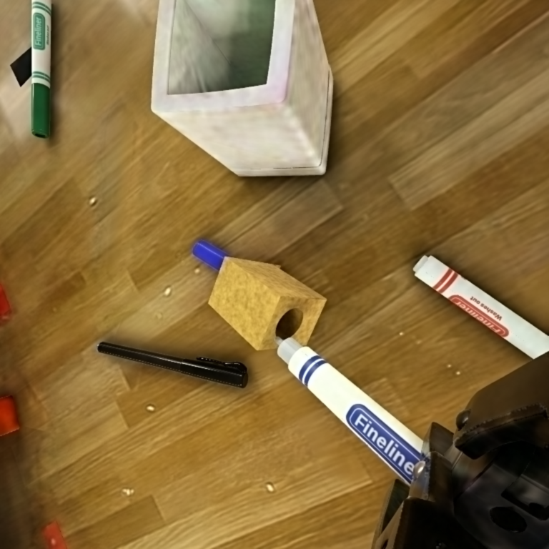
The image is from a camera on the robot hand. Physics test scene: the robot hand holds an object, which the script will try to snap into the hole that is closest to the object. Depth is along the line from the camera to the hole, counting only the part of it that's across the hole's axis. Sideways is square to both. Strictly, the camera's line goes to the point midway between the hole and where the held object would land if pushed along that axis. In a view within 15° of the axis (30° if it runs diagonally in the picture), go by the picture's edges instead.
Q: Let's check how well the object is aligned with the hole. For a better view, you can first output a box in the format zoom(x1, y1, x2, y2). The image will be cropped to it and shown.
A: zoom(200, 240, 360, 400)
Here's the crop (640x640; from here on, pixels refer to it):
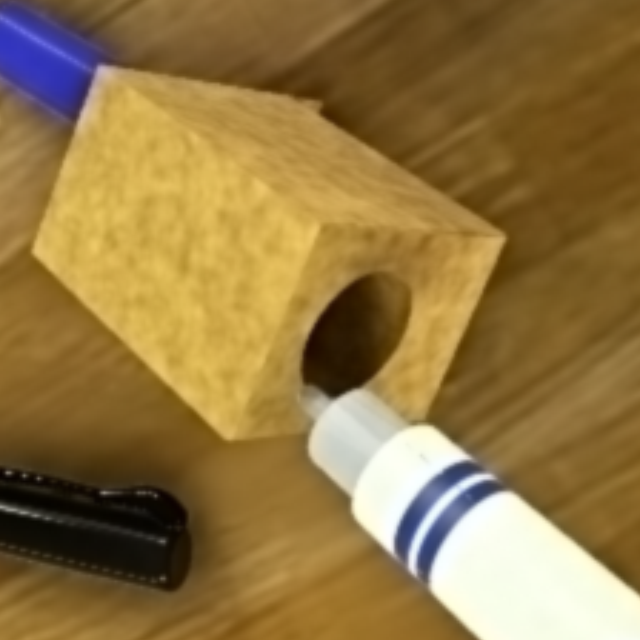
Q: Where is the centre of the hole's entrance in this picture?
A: (358, 335)
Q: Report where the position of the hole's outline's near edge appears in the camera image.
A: (326, 306)
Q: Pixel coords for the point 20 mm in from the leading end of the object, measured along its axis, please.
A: (409, 486)
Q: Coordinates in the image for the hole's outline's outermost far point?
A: (387, 361)
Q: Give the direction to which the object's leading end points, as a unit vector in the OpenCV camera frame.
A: [-0.62, -0.42, 0.66]
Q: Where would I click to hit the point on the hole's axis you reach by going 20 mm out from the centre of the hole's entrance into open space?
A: (468, 422)
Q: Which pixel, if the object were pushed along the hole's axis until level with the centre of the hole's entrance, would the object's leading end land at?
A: (295, 384)
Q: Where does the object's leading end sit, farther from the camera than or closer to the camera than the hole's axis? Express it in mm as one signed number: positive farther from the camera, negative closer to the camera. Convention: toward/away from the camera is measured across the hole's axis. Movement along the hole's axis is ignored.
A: -4
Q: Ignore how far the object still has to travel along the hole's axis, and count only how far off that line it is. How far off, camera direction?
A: 4 mm too close to the camera.
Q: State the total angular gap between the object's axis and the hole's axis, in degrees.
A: 1
